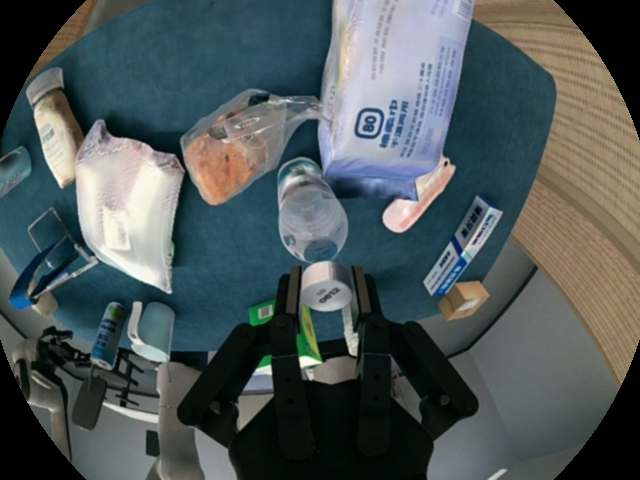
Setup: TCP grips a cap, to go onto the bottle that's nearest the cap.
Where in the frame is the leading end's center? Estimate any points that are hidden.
(326, 277)
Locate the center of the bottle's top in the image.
(324, 265)
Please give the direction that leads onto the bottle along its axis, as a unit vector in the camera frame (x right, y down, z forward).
[-0.18, -0.61, 0.77]
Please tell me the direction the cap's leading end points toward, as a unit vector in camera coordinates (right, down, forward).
[-0.01, -0.62, 0.79]
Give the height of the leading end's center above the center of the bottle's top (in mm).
14.2 mm
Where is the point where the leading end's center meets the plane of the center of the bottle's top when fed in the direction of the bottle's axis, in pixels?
(322, 262)
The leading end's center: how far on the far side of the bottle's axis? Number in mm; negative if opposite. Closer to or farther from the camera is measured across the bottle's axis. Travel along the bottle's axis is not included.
-3.6
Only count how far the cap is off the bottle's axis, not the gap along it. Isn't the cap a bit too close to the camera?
Yes
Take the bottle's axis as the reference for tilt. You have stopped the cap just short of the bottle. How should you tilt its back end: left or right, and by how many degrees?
Right, 10°
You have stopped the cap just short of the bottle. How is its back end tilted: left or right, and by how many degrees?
Left, 10°
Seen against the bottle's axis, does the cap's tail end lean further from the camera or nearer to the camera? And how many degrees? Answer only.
Nearer, 3°
